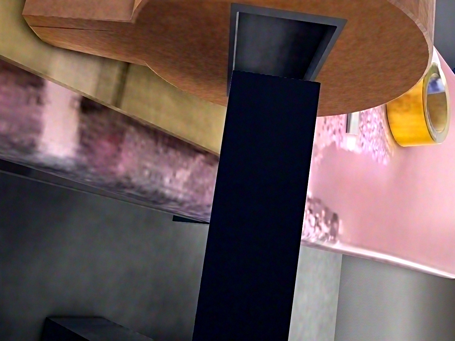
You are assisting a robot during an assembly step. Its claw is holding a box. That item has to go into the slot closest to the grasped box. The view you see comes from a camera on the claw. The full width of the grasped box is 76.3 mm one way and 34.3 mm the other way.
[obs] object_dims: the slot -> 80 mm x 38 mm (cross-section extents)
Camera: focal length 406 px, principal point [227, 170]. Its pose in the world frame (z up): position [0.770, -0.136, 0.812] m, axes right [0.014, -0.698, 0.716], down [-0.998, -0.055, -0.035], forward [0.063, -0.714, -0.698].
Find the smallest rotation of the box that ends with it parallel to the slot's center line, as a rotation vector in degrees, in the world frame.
[1, 4, -4]
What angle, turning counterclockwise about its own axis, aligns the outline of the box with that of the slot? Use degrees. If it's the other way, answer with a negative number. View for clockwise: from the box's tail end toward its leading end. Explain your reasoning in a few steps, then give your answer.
Across its leading end, its midline runs from [231, 97] to [302, 107]
Matched to the slot, that would run from [231, 97] to [302, 107]
So it's rolled about 0°
=> 0
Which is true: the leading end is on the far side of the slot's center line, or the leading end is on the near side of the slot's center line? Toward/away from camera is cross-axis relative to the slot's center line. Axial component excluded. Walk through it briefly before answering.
Leading end at [266, 102], slot at [273, 66]
Gap along the axis ≈ 15.6 mm
Pushed straight in, it lands at [270, 72]
Its miss has a component of 5.8 px to the far side
Scale that way ≈ 0.95 px/mm
Offset = 5.8 / 0.95 = 6.1 mm
=> Far side
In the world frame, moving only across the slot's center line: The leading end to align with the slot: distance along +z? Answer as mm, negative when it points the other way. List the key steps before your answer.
Move right ≈ 0.8 mm, along [-0.13, -0.64, 0.75]
Move to the far side ≈ -6.1 mm, along [-0.15, -0.74, -0.66]
z: 0.8 × 0.75 + -6.1 × -0.66 = 4.6 mm
=> 4.6
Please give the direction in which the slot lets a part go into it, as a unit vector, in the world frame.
[0.98, -0.19, 0.00]
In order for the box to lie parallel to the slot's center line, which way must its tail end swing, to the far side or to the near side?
Near side
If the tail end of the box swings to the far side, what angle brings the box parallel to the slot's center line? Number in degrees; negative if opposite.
-6
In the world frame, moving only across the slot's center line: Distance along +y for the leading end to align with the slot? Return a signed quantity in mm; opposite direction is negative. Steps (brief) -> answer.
Move right ≈ 0.8 mm, along [-0.13, -0.64, 0.75]
Move to the far side ≈ -6.1 mm, along [-0.15, -0.74, -0.66]
y: 0.8 × -0.64 + -6.1 × -0.74 = 4.0 mm
=> 4.0
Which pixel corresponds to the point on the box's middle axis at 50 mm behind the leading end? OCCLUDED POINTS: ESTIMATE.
[252, 206]
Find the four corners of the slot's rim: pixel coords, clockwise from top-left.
[236, 11], [337, 26], [297, 103], [230, 93]
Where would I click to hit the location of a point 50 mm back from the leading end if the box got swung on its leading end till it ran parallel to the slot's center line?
[252, 205]
